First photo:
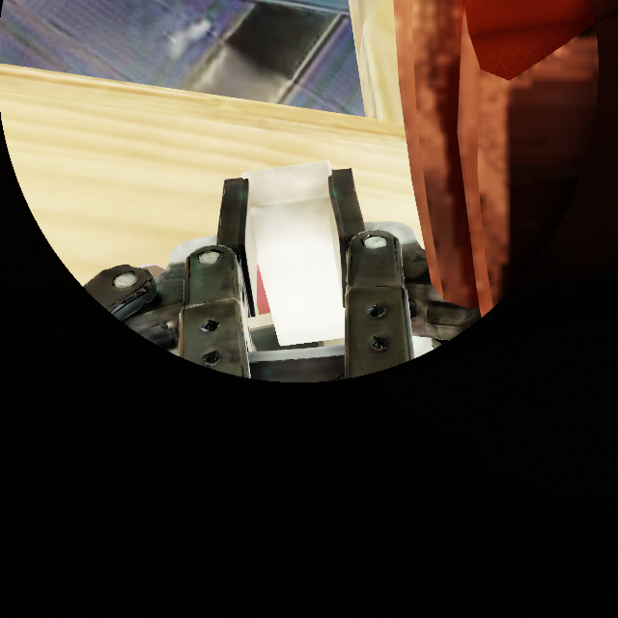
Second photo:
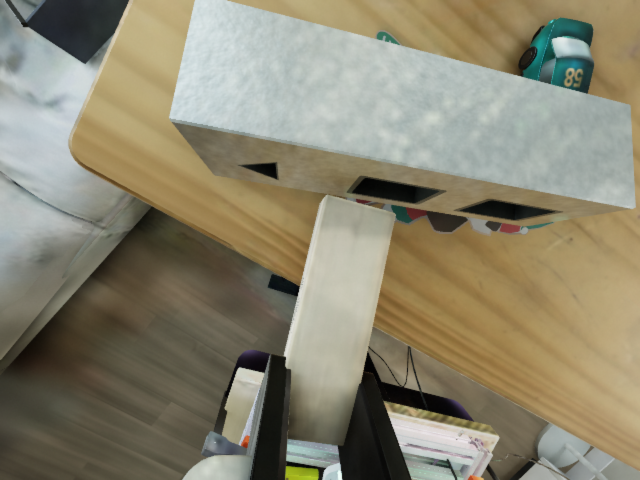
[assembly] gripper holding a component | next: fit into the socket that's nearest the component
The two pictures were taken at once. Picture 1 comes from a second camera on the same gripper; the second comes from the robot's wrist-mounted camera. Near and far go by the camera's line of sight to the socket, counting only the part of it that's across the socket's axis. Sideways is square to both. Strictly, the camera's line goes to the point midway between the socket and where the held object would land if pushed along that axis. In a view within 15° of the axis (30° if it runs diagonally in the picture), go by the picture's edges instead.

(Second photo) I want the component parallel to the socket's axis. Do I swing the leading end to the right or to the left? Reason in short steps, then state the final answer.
Leading end at [356, 207]
50 mm back along its center line: [324, 349]
If it were straight, that would be at [340, 354]
The difference has a component of 17.1 px to the left
At about 3.01 px/mm, that's 17.1 / 3.01 = 5.7 mm
Its tail end leans asin(5.7 / 50) = 7° that way, so its leading end points to the right
Final answer: Left

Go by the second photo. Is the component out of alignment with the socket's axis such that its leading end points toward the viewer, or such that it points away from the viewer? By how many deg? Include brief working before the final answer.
If it were straight, the component would be seen about 74° from end-on
It's seen about 76° from end-on
Its tail end leans 76 - 74 = 2° away from the viewer, so its leading end points toward the viewer
Final answer: Toward, 2°

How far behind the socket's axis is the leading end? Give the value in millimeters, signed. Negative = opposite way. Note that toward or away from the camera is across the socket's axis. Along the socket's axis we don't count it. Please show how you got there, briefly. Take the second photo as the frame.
The second photo: leading end at [356, 207], socket at [392, 191]
The first photo: leading end at [312, 326], socket at [282, 343]
Let g be the gap along the axis, d the offset away from the second photo's camera, and s the offset to the right in the second photo
s ≈ -12.3 mm
In the second photo it looks 5.6 mm out along the axis: 0.94 g + 0.34 d + 0.02 s = 5.6
In the first photo it looks 0.8 mm out along the axis: 0.48 g + 0.88 d - 0.02 s = 0.8
Solving: g = 7.5 mm, d = -3.4 mm
Final answer: -3.4

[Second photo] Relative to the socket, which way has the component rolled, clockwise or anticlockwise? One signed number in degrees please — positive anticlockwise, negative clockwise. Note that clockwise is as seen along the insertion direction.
-1

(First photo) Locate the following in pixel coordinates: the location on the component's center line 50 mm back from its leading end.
[297, 240]

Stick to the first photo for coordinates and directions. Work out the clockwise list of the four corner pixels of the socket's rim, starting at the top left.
[246, 332], [314, 318], [320, 355], [249, 369]

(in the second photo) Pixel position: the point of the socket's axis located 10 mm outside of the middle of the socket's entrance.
[390, 218]

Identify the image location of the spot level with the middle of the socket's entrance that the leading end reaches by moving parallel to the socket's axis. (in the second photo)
[358, 186]

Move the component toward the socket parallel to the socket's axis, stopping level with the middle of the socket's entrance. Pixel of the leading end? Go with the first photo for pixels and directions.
[315, 335]
